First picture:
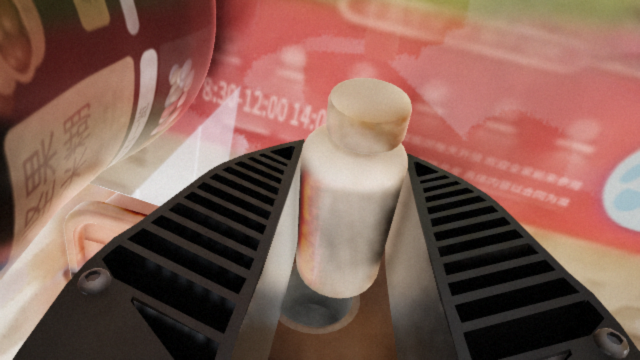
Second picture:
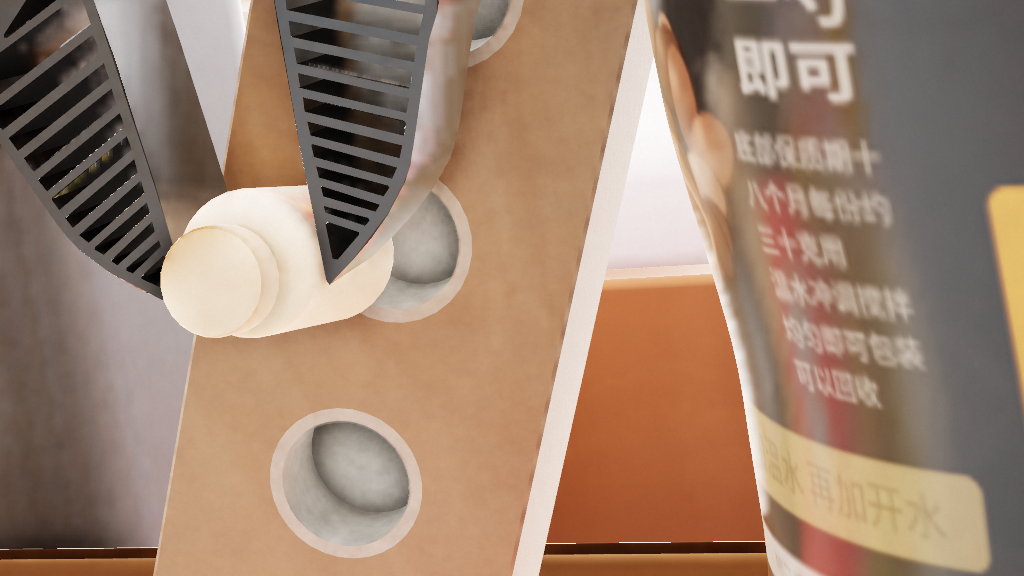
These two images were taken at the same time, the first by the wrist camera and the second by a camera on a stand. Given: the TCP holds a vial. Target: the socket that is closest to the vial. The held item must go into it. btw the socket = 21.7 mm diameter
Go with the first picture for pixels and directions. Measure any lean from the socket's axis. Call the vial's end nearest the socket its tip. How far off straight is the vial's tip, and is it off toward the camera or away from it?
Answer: 11°, away from the camera
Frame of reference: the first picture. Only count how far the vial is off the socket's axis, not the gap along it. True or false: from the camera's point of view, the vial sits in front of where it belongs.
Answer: True
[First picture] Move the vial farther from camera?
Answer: Yes
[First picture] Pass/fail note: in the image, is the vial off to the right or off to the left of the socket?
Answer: Off to the right
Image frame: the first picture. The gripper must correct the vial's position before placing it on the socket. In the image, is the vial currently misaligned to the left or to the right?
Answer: To the right
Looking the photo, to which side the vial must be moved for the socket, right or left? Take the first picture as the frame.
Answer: Left
